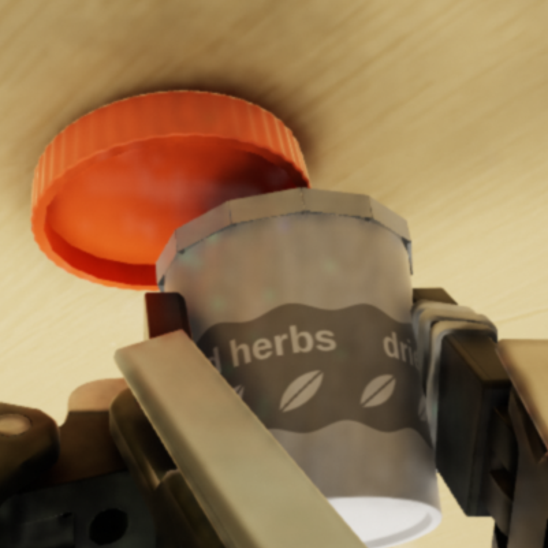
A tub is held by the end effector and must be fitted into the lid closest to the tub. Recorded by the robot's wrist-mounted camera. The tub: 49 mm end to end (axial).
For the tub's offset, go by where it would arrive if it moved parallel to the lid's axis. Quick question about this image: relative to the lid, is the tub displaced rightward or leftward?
It's displaced rightward.

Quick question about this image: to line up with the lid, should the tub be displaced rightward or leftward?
It should be displaced leftward.

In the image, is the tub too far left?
No

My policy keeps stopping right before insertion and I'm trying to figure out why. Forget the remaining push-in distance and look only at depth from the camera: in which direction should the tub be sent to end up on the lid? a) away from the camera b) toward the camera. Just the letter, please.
b

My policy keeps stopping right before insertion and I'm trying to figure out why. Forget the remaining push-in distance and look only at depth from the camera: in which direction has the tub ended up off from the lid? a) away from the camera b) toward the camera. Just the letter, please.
a
